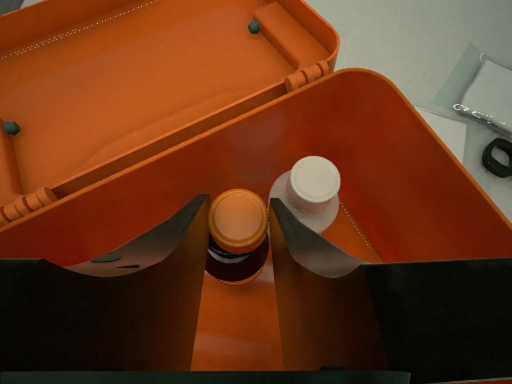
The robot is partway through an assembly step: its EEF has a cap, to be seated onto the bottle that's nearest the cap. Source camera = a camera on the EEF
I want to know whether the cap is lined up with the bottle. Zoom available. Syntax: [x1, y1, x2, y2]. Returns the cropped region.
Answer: [210, 170, 320, 280]
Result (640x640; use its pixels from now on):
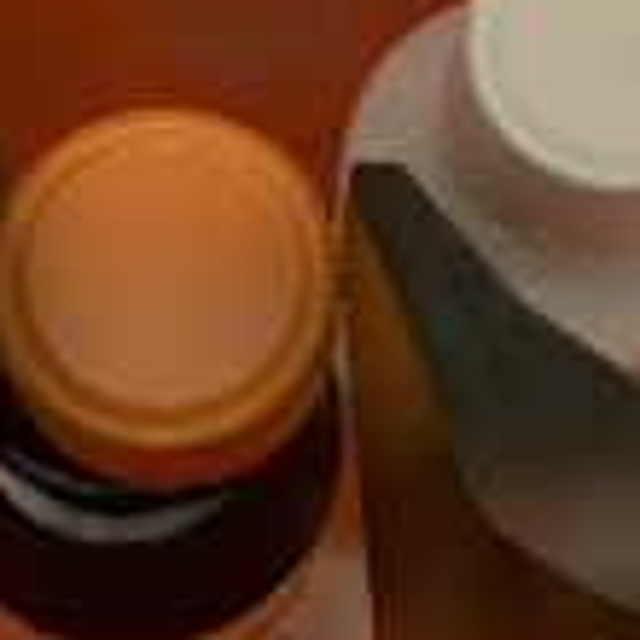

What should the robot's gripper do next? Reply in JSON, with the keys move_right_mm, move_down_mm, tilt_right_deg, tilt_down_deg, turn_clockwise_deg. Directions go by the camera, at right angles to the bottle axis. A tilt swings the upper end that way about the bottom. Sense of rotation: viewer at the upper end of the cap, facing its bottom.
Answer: {"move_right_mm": -5.2, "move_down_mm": 3.0, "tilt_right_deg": 0, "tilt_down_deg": -1, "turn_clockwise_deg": 0}

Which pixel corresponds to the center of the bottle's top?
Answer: (111, 357)

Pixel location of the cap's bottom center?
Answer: (170, 318)

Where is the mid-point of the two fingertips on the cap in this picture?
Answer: (163, 124)

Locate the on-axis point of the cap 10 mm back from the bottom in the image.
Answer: (166, 292)

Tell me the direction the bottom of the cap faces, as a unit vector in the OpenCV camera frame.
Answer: [-0.01, 0.32, 0.95]

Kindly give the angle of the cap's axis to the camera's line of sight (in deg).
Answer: 13

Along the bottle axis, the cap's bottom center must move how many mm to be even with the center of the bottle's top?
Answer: Can't tell exactly from nearly end-on: roughly 0 to 16 mm. A look from the side would help.

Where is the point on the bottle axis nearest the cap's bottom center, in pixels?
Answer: (110, 352)

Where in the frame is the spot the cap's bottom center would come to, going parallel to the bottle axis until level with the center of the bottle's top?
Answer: (171, 324)
